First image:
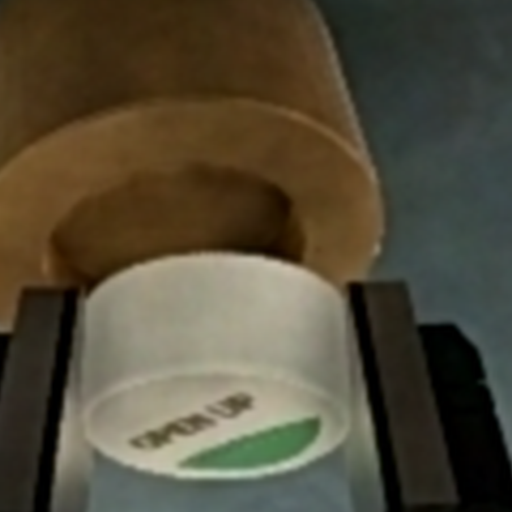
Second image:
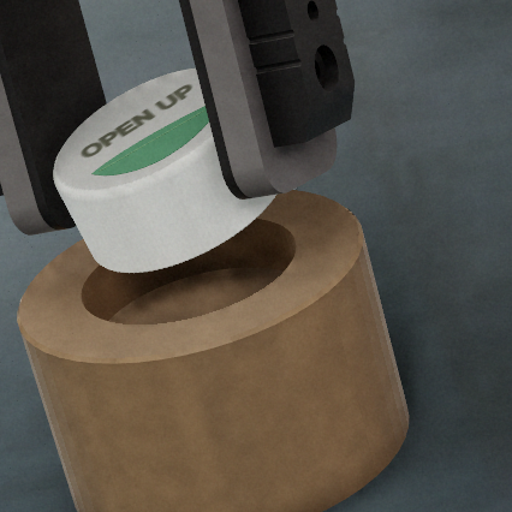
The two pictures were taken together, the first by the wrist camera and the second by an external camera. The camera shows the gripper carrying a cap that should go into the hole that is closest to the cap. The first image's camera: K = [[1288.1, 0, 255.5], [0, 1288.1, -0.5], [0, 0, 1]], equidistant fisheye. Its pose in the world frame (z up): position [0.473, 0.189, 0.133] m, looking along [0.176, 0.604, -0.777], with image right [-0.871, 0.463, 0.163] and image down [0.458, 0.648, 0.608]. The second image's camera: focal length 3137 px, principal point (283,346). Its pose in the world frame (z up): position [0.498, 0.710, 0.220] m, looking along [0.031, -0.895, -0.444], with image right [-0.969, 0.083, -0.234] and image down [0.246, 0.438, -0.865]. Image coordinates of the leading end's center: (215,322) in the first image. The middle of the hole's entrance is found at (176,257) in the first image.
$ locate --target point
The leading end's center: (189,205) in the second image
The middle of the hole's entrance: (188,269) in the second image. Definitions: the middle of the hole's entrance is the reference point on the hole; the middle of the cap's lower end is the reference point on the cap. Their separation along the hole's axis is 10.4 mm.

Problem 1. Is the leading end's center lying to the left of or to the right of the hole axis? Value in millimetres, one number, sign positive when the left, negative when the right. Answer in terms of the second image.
-2.6
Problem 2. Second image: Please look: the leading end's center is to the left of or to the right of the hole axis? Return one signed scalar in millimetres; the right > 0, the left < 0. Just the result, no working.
2.6
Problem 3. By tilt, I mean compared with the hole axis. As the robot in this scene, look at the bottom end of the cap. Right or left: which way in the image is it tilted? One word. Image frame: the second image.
right
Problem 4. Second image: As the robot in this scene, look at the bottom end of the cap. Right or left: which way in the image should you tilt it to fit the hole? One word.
left
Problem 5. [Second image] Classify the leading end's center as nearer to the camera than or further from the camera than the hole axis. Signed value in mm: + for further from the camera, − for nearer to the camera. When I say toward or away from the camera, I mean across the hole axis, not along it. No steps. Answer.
-1.9
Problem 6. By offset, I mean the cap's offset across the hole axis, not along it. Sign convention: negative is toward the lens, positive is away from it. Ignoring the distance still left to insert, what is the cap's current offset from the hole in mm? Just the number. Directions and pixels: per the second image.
-1.9
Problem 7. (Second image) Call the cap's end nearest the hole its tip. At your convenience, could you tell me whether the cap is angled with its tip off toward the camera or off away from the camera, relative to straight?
Away
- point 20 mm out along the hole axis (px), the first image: (198,390)
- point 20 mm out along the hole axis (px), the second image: (153,146)
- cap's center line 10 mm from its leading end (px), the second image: (158,149)
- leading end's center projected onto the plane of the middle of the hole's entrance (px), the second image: (207,270)
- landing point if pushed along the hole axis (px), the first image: (203,255)
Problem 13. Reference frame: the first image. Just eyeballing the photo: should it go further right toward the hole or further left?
It should go further left.
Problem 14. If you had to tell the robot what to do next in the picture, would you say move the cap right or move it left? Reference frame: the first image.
I'd say move it left.
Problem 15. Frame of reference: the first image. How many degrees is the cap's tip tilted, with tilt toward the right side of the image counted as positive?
8.7°
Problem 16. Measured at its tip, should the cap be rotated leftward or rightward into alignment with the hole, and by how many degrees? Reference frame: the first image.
Leftward, 8.7°
